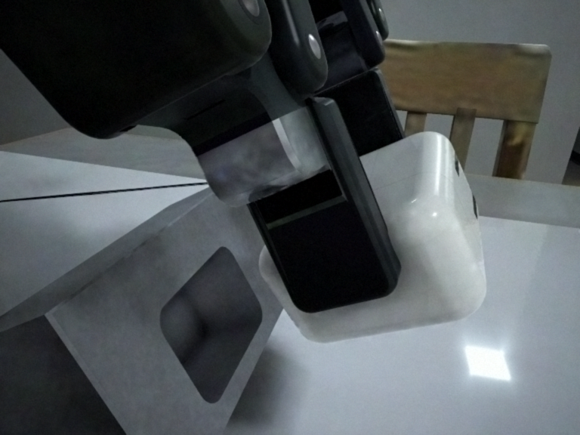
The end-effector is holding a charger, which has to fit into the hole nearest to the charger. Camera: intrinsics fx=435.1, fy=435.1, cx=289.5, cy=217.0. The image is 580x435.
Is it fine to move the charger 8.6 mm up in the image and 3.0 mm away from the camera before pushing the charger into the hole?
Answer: Not yet. That move goes the wrong way. Tilt the charger's rear end 2.9 degrees up in the image and 7.1 degrees away from the camera, pivoting on its leading end. Roll it 9.3 degrees clockwise, as seen from its rear end. Move the charger 8.6 mm down in the image and 3.0 mm away from the camera. Then guide it straight in.

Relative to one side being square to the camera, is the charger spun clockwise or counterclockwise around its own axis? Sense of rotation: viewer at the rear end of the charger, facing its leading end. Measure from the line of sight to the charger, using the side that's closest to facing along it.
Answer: Counterclockwise

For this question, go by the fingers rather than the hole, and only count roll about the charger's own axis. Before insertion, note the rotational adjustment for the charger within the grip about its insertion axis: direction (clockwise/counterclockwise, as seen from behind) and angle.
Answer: Clockwise, 10.0°

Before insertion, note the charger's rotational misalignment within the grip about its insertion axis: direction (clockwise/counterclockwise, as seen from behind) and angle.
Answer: Counterclockwise, 10.0°

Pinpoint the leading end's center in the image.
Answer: (298, 257)

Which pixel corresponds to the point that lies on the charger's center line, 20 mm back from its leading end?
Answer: (364, 237)

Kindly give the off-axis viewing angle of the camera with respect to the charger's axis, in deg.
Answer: 60.1

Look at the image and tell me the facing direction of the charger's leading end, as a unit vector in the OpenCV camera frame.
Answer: [-0.82, 0.29, 0.49]

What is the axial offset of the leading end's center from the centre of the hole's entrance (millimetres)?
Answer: 32.2

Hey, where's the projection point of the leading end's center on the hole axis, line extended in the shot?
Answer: (312, 285)

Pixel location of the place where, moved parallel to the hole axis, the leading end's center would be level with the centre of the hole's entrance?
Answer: (205, 290)
